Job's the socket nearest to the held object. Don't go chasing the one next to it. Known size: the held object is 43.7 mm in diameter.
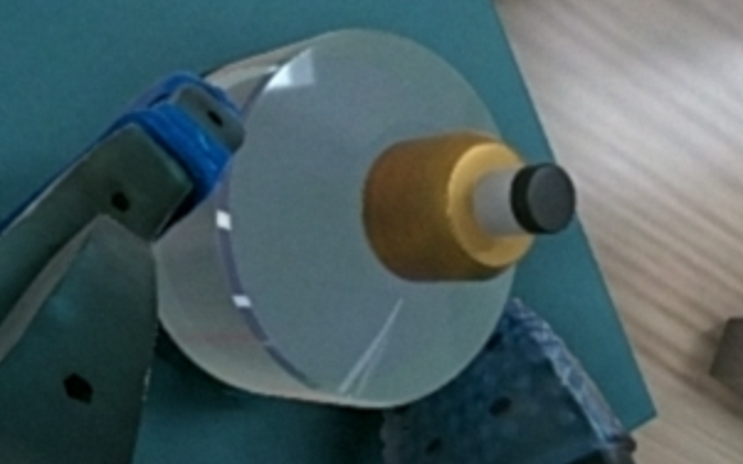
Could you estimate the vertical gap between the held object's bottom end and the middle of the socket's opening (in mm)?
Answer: 5.4

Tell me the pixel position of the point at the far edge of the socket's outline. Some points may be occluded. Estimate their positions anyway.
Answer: (413, 188)

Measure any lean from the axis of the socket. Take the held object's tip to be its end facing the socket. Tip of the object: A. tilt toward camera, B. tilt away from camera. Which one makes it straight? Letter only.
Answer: B

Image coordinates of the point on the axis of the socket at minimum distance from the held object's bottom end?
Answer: (283, 222)

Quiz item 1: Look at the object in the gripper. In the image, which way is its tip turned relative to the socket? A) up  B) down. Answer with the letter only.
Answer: A

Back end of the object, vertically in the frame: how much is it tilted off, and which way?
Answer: 5.2°, down

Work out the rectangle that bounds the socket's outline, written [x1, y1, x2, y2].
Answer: [102, 64, 419, 398]

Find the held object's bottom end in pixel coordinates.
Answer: (283, 223)

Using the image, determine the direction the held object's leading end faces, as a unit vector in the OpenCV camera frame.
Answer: [-0.58, 0.12, 0.80]

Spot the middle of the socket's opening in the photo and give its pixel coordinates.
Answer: (269, 226)

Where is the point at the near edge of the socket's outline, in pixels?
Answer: (107, 269)

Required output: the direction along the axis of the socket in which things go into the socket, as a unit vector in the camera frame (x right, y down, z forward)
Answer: [-0.39, 0.17, 0.91]
